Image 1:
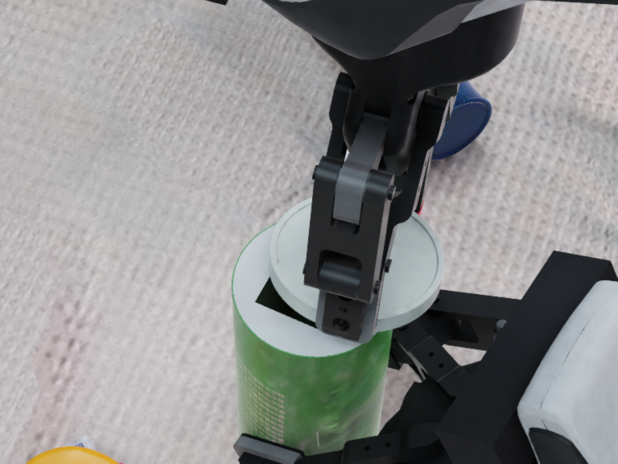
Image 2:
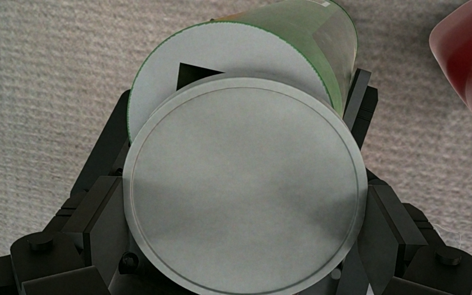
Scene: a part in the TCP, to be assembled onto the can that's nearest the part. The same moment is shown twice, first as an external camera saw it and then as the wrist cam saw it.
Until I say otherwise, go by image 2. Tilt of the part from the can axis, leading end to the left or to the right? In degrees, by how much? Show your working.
Leading end at (244, 187)
10 mm back along its center line: (243, 201)
If it were straight, that would be at (236, 201)
The difference has a component of 7.1 px to the right
At about 3.53 px/mm, that's 7.1 / 3.53 = 2.0 mm
Its back end leans asin(2.0 / 10) = 12° that way, so its leading end points to the left
So: Left, 12 deg
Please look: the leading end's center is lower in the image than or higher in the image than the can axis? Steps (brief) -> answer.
Leading end at (244, 187), can at (226, 132)
Gap along the axis ≈ 8.1 mm
Pushed straight on, it lands at (250, 177)
Its miss has a component of 43.4 px toward the bottom of the picture
Scale that way ≈ 3.08 px/mm
Offset = 43.4 / 3.08 = 14.1 mm
So: Lower
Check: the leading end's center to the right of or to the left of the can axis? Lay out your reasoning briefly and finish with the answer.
Leading end at (244, 187), can at (226, 132)
Gap along the axis ≈ 8.1 mm
Pushed straight on, it lands at (250, 177)
Its miss has a component of 23.8 px to the right
Scale that way ≈ 3.19 px/mm
Offset = 23.8 / 3.19 = 7.5 mm
So: Right
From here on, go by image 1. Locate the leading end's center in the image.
(355, 266)
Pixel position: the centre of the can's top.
(314, 284)
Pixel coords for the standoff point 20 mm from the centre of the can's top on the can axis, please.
(316, 257)
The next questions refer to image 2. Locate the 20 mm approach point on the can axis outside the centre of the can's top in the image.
(207, 153)
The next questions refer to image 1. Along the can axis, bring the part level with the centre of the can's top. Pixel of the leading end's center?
(354, 277)
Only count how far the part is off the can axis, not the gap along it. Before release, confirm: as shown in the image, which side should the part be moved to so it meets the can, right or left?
Left
